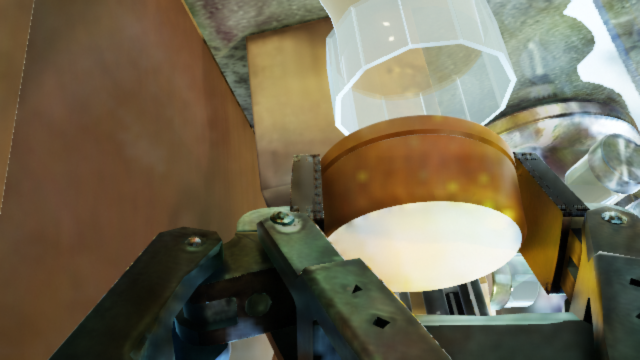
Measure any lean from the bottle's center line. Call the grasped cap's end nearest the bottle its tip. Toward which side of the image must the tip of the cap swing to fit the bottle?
Left
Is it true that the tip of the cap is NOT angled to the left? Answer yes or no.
yes
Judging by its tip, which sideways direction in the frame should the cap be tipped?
Left
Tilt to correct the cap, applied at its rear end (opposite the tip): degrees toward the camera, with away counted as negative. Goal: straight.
-6°
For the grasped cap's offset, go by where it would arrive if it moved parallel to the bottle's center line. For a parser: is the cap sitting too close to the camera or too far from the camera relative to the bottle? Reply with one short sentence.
It is too far from the camera.
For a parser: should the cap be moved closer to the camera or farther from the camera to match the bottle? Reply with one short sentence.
It should be moved closer to the camera.
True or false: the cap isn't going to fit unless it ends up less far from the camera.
True
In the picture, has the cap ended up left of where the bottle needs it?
Yes
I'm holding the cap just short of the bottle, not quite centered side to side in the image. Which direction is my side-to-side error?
Leftward.
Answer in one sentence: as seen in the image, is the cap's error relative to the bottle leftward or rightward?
Its error is leftward.
